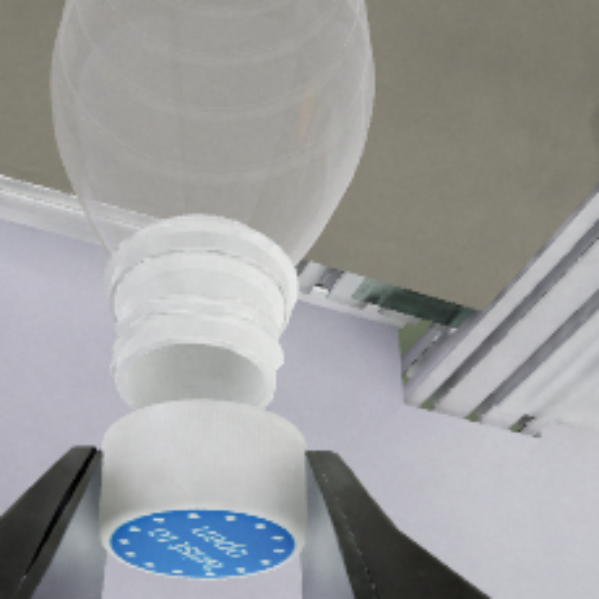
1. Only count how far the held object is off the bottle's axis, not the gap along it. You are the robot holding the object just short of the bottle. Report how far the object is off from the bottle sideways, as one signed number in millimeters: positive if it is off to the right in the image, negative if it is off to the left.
+2 mm

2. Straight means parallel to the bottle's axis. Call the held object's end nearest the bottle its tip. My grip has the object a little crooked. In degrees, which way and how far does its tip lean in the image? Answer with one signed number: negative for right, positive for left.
2°

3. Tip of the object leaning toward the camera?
Yes

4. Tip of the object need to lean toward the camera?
No
